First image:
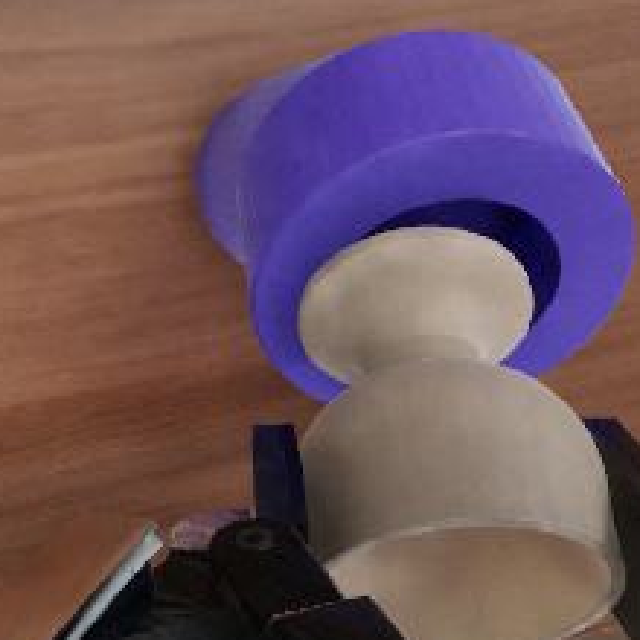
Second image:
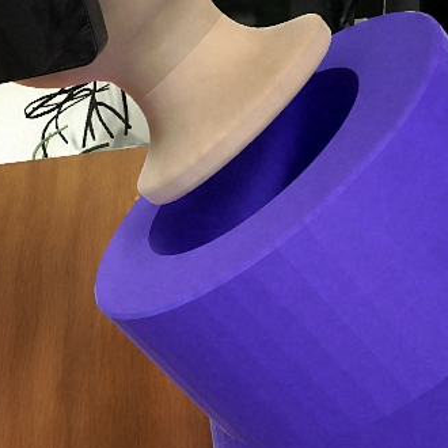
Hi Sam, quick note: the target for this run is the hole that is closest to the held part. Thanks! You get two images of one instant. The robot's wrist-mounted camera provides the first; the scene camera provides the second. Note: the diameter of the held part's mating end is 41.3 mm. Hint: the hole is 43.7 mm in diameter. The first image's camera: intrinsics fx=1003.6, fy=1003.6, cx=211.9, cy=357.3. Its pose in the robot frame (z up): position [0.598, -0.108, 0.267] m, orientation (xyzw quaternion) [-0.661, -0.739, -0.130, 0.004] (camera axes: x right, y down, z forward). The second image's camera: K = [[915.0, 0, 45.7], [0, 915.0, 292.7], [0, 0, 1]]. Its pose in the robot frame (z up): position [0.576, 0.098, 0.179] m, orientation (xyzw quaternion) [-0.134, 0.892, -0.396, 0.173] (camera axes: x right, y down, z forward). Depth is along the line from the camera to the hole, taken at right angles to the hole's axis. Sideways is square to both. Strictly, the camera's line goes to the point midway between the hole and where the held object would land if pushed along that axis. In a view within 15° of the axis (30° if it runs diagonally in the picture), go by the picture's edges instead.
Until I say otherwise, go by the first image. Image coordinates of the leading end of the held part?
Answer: x=411, y=305
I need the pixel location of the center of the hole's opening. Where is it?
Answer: x=441, y=293
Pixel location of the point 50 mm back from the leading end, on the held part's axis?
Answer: x=451, y=553
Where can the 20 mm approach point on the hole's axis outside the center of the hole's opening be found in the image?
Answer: x=468, y=372
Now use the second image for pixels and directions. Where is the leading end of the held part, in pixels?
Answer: x=239, y=121
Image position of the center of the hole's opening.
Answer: x=246, y=160
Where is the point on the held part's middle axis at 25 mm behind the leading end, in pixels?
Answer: x=137, y=16
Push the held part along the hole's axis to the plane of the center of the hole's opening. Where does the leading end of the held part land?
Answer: x=255, y=138
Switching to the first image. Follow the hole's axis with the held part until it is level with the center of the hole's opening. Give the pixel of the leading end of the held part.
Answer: x=406, y=289
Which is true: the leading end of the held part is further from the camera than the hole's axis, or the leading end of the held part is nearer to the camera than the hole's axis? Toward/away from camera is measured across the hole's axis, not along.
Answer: Nearer
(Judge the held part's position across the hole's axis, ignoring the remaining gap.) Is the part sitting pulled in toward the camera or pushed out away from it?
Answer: Pulled in toward the camera, 4 mm.
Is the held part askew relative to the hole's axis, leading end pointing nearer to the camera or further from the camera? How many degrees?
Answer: Nearer, 3°
